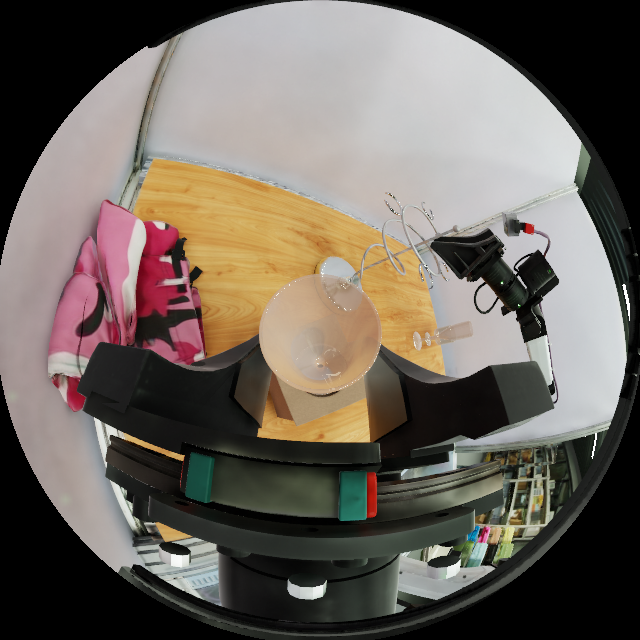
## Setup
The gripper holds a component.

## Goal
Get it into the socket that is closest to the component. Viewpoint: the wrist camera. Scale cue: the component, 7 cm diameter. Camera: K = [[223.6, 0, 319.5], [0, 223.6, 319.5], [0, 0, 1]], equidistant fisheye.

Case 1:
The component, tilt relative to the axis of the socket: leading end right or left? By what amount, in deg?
0°
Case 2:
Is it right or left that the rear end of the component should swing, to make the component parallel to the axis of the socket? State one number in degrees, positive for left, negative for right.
0
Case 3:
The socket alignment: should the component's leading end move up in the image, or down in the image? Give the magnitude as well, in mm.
3.1 mm down
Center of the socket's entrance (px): [322, 371]
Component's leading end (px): [320, 368]
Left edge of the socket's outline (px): [295, 371]
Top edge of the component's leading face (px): [320, 343]
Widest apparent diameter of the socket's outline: 53 px
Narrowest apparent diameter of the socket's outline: 52 px
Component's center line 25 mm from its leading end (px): [320, 367]
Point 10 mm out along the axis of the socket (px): [322, 370]
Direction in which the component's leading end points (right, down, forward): [0.00, 0.30, 0.96]
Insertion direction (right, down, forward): [0.00, 0.29, 0.96]
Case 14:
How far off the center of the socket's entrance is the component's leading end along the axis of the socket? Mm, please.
Hard to tell when looking along the axis: roughly 0 to 17 mm. A look from the side would help.
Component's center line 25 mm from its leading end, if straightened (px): [320, 367]
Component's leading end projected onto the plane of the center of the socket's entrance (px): [320, 368]
